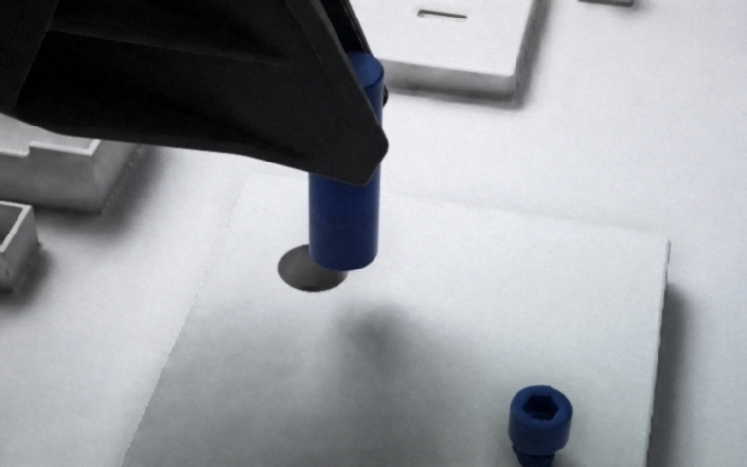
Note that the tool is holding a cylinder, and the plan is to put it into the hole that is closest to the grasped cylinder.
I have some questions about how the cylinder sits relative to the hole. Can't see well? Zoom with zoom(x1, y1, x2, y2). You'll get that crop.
zoom(190, 140, 420, 370)
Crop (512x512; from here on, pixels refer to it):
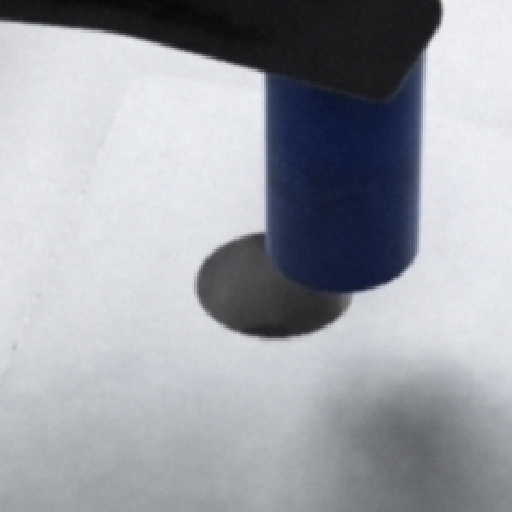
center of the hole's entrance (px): (275, 283)
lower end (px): (342, 245)
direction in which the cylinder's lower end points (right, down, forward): [-0.02, 0.77, 0.64]
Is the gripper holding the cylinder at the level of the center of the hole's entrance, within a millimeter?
no
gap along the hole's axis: 14 mm
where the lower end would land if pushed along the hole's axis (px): (341, 343)
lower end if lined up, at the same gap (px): (274, 186)
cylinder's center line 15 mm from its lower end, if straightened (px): (343, 131)
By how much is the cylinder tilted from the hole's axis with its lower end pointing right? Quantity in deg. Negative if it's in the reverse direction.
0
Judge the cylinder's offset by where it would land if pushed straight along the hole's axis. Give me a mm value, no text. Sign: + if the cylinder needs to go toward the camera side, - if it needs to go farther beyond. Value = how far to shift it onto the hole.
-9
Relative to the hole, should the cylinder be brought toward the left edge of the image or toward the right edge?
It should be brought toward the left edge.
